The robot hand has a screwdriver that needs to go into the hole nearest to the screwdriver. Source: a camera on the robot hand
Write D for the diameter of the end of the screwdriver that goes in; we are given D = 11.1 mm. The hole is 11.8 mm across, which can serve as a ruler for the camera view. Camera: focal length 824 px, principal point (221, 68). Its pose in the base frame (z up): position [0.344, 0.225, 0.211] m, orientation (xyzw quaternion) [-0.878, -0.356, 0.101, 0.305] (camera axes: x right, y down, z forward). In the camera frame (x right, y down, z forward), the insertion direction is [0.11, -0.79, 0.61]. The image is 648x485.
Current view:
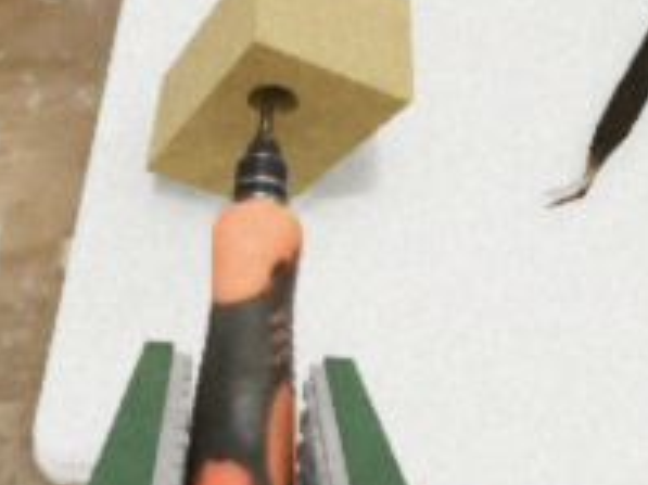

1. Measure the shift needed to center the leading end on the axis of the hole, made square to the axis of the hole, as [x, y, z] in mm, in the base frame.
[1.0, 0.8, -4.3]
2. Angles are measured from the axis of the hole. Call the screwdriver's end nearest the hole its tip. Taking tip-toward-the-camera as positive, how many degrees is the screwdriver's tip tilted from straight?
-4.6 degrees
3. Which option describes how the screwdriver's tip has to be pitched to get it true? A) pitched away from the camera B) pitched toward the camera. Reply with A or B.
B
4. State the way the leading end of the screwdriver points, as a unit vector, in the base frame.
[-0.61, 0.79, -0.08]
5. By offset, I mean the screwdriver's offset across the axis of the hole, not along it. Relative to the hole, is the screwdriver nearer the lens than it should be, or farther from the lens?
Nearer
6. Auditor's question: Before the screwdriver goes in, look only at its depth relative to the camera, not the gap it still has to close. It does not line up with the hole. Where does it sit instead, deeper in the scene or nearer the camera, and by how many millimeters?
Nearer the camera, 4.3 mm
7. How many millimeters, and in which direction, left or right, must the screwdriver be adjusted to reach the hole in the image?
1.1 mm, right
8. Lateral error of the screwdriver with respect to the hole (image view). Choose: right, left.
Left
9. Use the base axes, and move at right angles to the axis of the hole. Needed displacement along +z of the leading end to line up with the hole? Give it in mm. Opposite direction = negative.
-4.3
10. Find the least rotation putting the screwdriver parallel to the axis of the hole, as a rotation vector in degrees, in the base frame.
[4, 3, -1]
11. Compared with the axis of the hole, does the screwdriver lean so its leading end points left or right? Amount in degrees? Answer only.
0.9 degrees left
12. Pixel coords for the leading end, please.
(267, 101)
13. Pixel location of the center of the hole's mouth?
(273, 100)
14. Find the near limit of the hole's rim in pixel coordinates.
(274, 85)
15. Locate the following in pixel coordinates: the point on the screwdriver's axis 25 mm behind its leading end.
(260, 196)
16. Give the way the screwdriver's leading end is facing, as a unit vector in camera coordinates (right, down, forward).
[0.10, -0.74, 0.67]
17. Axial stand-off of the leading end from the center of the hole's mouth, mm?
3.4 mm
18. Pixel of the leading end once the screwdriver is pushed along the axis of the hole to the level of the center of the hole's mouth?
(269, 89)
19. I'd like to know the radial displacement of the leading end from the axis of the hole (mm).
4.5
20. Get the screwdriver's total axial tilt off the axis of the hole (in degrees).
4.7
